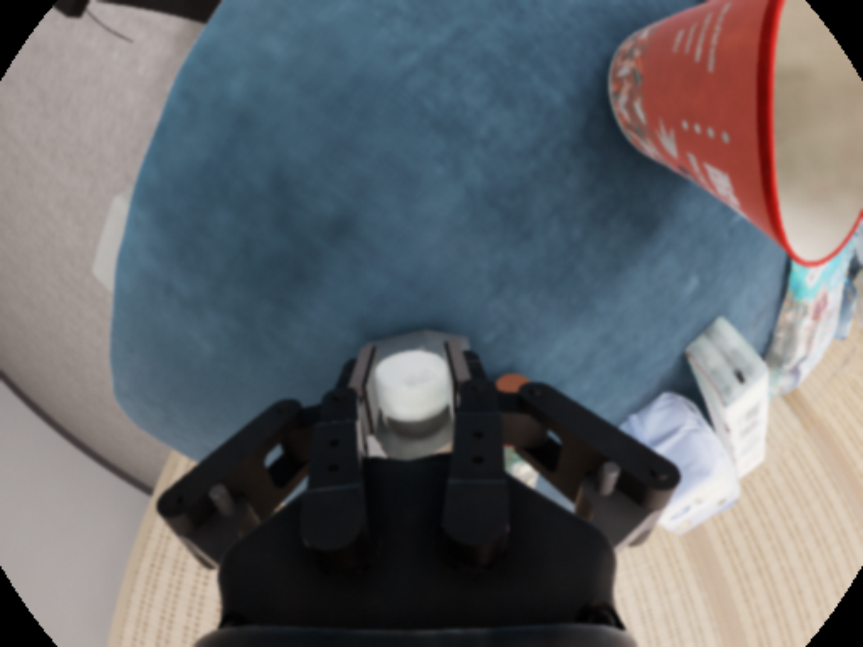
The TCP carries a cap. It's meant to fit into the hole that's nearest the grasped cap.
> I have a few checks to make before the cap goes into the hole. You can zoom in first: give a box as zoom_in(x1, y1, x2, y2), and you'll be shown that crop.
zoom_in(330, 310, 500, 480)
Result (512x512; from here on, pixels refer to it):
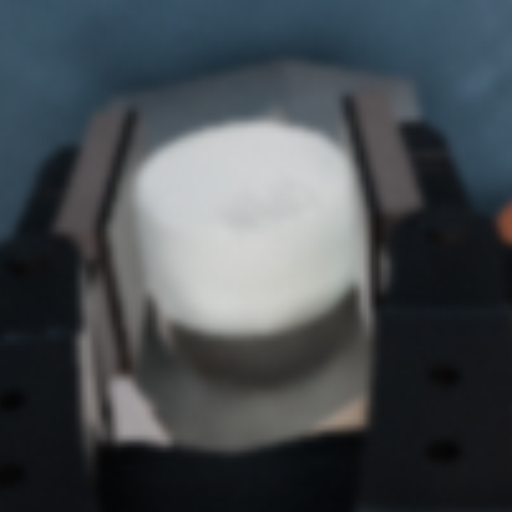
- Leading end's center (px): (252, 268)
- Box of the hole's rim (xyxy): [155, 206, 362, 390]
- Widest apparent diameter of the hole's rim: 209 px
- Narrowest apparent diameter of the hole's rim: 181 px
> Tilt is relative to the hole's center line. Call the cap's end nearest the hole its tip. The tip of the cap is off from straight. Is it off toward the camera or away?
toward
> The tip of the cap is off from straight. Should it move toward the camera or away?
away
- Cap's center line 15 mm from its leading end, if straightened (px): (235, 214)
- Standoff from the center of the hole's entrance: 7.4 mm
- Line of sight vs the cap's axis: 54°
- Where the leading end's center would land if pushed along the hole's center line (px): (259, 292)
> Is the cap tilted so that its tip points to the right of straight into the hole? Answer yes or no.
no
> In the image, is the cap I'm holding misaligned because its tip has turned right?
No
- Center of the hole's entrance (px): (258, 294)
